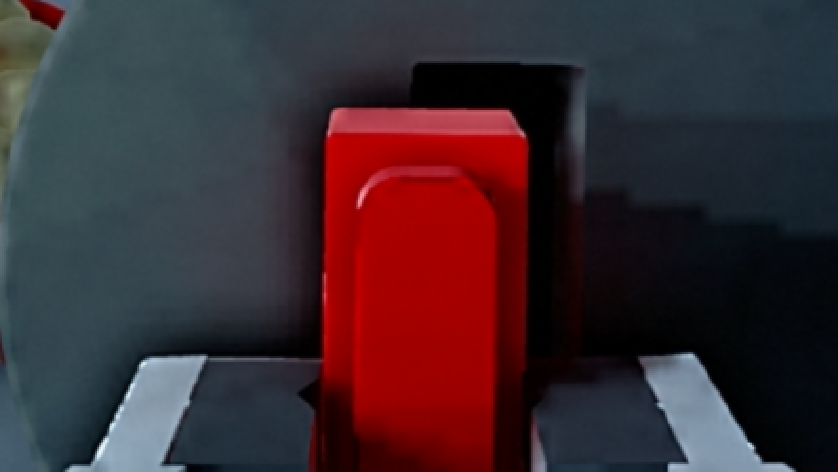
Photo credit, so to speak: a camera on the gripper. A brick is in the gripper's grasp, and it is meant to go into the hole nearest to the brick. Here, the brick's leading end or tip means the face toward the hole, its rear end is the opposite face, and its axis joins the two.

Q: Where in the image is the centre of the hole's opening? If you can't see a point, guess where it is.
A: (496, 238)
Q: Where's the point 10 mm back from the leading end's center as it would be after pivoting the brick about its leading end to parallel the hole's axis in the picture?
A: (446, 326)
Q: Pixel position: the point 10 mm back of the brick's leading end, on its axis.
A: (424, 334)
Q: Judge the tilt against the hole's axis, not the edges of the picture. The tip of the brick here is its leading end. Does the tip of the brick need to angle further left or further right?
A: Further left
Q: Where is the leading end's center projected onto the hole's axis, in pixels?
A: (504, 246)
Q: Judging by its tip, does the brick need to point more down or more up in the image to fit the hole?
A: down
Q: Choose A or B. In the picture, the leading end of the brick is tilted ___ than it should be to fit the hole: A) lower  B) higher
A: B
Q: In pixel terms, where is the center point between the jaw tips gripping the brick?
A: (419, 428)
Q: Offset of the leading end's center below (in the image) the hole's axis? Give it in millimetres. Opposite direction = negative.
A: 3.3
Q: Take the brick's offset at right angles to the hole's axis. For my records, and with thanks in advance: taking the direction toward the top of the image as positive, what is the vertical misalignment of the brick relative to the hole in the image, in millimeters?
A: -3.3 mm
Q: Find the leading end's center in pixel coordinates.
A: (420, 288)
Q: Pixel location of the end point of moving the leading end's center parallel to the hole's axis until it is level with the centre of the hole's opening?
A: (414, 279)
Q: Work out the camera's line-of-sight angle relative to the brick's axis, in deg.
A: 20 degrees
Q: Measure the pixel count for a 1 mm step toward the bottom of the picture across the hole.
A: 11.0
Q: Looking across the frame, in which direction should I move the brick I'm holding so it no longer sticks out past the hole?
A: To the right.
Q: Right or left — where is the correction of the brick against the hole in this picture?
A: Right
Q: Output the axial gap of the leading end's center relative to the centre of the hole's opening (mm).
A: 2.7 mm
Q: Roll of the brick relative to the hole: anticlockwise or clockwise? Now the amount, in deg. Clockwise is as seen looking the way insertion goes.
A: anticlockwise, 1 degree
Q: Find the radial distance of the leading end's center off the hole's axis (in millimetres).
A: 8.4 mm
